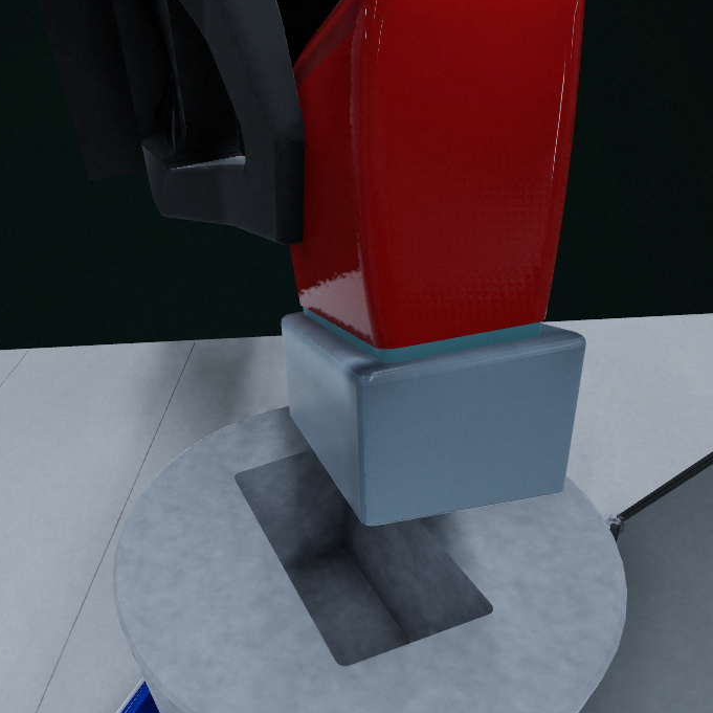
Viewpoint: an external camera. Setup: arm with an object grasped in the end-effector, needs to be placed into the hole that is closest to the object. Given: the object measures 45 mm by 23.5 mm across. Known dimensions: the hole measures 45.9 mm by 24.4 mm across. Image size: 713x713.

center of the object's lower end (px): (395, 444)
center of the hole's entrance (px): (344, 532)
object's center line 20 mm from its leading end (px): (394, 304)
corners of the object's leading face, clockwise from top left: (288, 414), (414, 391), (568, 493), (364, 529)
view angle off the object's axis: 68°
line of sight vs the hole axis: 43°
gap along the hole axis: 15.9 mm
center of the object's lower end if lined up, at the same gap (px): (346, 459)
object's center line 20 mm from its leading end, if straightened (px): (409, 317)
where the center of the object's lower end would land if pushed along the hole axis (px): (387, 518)
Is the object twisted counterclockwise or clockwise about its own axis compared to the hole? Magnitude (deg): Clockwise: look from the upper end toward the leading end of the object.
11° clockwise
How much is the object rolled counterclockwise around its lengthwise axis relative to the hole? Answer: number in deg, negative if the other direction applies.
-11
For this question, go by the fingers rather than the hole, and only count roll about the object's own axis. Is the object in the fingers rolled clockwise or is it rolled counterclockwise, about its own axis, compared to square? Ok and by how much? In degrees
3° counterclockwise
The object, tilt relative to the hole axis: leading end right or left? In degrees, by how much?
5° right
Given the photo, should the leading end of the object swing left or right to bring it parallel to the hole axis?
left
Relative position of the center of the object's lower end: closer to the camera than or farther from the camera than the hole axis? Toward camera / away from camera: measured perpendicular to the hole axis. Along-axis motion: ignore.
farther
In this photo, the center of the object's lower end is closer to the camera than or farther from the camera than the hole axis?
farther
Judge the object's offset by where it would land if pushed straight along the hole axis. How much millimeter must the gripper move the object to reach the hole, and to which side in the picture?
6.9 mm to the left
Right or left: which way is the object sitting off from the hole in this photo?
right
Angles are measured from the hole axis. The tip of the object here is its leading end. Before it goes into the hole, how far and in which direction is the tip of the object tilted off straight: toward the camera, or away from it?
16° toward the camera
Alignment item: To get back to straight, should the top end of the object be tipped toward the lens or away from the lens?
The top end should be tipped 16° toward the lens.
